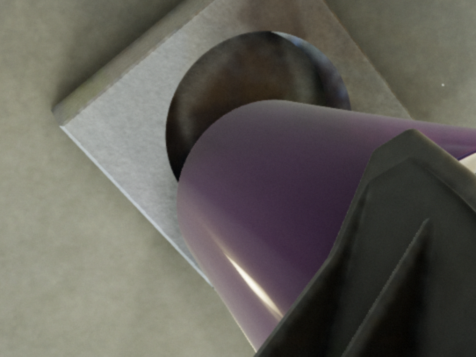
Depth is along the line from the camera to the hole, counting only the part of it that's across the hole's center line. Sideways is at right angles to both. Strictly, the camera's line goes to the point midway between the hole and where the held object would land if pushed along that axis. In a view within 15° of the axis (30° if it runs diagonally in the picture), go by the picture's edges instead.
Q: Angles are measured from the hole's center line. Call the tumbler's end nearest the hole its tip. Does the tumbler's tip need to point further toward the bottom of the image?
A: No
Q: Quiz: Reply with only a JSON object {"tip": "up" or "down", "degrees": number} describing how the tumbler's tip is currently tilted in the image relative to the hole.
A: {"tip": "down", "degrees": 2}
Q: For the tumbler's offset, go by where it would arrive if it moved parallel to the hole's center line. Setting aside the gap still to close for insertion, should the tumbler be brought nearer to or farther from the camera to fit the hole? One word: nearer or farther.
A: nearer
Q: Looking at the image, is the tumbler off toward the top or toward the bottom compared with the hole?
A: It's off toward the bottom of the image.
